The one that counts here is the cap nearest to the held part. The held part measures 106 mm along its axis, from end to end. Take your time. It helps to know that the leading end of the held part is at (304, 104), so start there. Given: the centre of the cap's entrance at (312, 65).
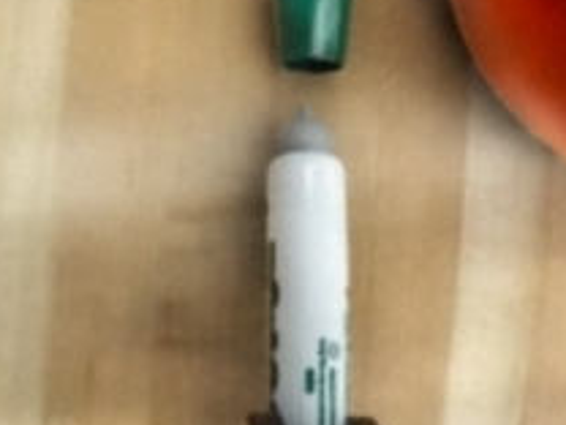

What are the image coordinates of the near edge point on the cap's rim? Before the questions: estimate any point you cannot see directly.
(312, 58)
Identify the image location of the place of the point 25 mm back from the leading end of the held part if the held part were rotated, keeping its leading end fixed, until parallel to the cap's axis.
(301, 209)
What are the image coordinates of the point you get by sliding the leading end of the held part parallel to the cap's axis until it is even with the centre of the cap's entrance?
(305, 65)
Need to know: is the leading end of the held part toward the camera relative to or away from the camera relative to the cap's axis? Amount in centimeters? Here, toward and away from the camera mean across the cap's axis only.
Unclear from this view: somewhere between 0.30 cm toward and 0.80 cm away. I'd look again from closer, or from another side.
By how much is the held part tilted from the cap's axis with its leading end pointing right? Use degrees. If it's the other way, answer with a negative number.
-3
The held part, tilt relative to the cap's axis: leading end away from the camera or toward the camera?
Away
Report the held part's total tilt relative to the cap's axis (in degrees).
14
